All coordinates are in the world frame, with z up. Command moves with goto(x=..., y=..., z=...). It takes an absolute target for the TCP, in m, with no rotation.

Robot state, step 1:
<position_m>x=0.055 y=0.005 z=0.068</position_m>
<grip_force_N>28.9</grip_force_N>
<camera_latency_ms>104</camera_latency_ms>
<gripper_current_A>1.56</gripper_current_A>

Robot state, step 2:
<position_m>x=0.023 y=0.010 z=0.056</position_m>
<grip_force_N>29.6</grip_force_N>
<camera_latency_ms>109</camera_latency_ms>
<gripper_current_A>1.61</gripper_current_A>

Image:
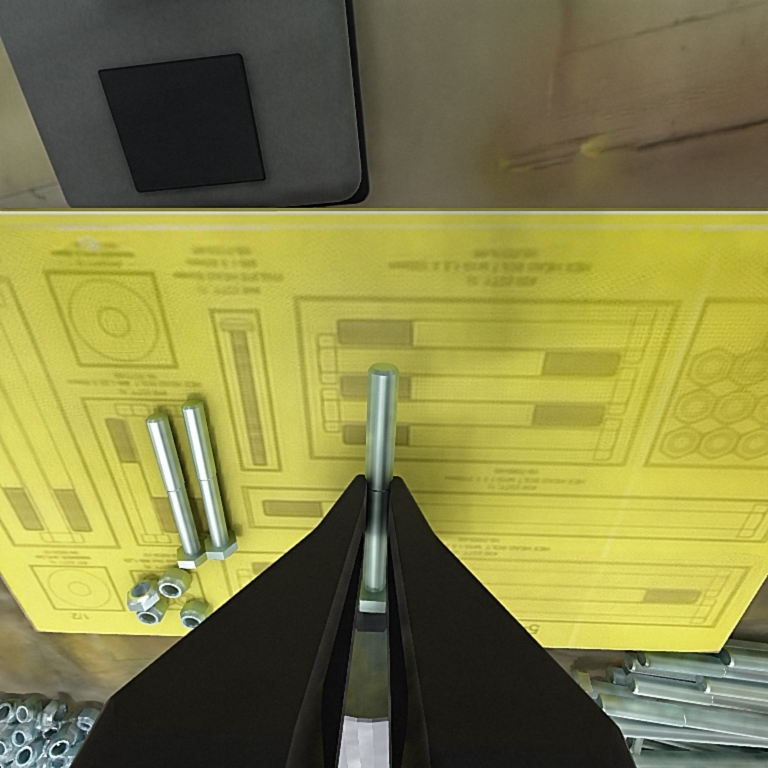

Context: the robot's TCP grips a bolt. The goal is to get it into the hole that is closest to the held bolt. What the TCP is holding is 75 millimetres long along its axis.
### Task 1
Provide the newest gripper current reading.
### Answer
1.61 A

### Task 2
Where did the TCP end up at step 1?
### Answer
x=0.055 y=0.005 z=0.068
